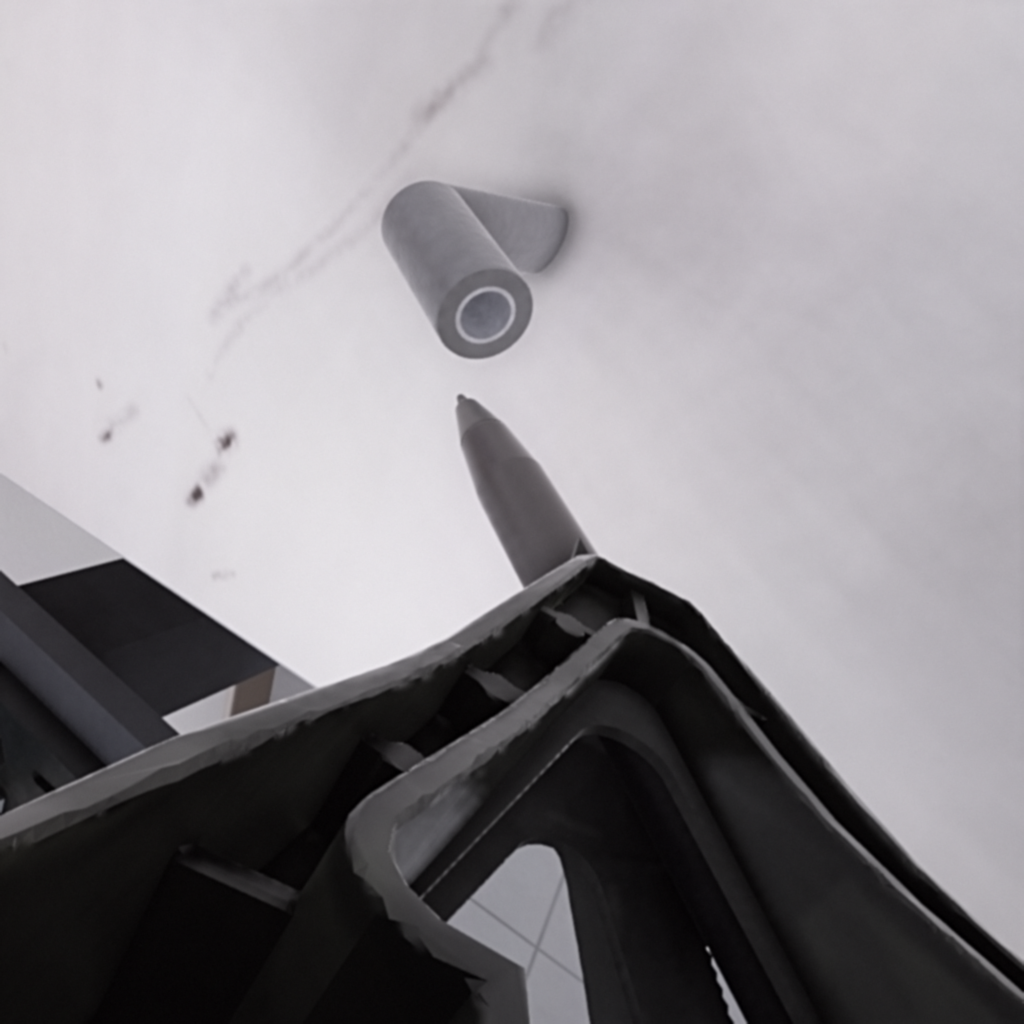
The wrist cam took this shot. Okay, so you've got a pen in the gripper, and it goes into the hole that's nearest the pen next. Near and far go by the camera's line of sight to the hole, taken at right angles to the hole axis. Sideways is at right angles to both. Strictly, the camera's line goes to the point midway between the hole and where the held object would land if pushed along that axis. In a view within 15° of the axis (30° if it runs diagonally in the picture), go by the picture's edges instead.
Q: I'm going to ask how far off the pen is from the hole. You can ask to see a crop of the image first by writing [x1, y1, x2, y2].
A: [200, 230, 590, 620]
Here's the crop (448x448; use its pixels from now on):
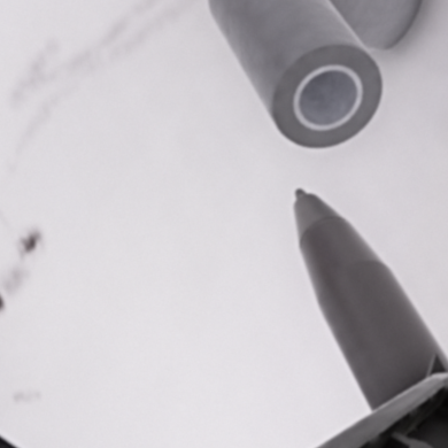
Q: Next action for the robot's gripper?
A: Swing the pen's tail end 3° further from the camera, pivoting on its leading end. Move the pen 9.5 mm to the right and 1.2 mm nearer to the camera. Then push it straight in.
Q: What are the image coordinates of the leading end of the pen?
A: x=298, y=190
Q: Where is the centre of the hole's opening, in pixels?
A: x=328, y=98
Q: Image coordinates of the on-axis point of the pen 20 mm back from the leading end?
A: x=352, y=284
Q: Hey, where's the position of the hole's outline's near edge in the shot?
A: x=315, y=75
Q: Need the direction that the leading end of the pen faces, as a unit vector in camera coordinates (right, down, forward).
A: [-0.34, -0.61, 0.71]
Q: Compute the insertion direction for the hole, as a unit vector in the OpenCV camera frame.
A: [-0.36, -0.65, 0.67]
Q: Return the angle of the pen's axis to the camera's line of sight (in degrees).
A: 36
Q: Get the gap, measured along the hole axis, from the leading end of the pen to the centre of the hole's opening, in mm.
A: 11.1
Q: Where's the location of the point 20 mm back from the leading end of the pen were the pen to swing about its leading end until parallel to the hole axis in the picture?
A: x=355, y=291
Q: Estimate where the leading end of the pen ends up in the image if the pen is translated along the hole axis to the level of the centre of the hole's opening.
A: x=271, y=143
